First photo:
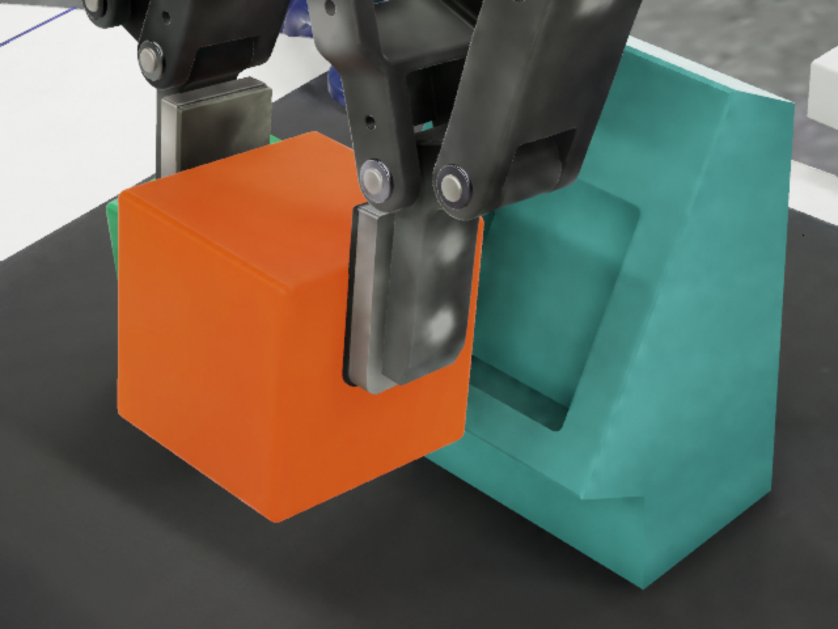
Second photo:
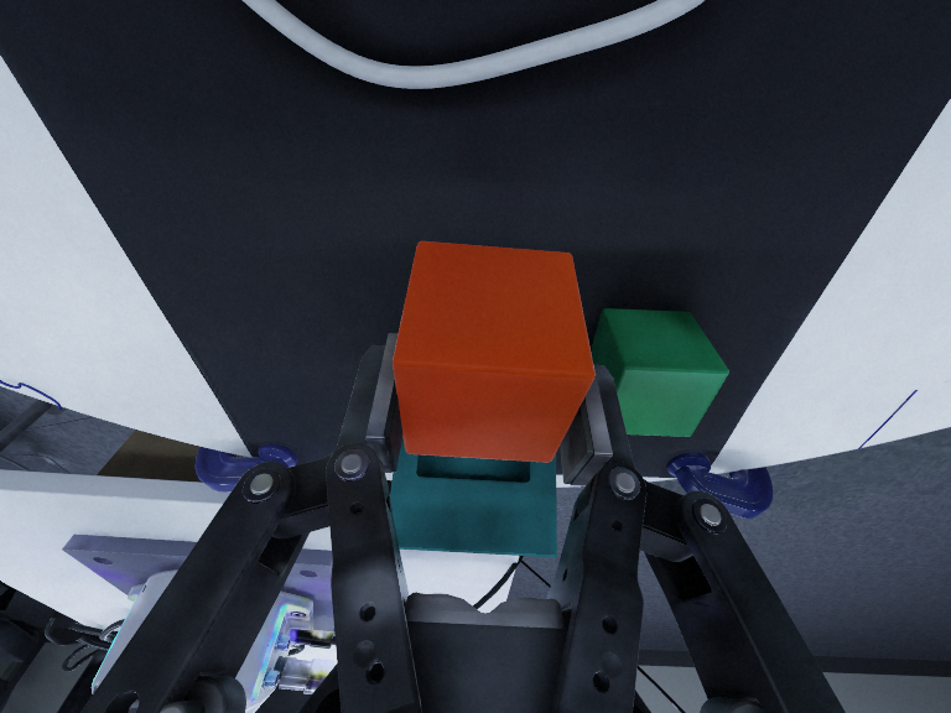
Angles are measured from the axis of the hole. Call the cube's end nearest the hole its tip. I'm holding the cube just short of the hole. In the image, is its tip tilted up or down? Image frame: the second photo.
Down
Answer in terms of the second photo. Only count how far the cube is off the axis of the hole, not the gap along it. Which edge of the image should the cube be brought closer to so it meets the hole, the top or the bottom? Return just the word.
bottom
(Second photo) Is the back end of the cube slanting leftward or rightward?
It slants rightward.
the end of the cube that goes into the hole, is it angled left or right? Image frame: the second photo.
left
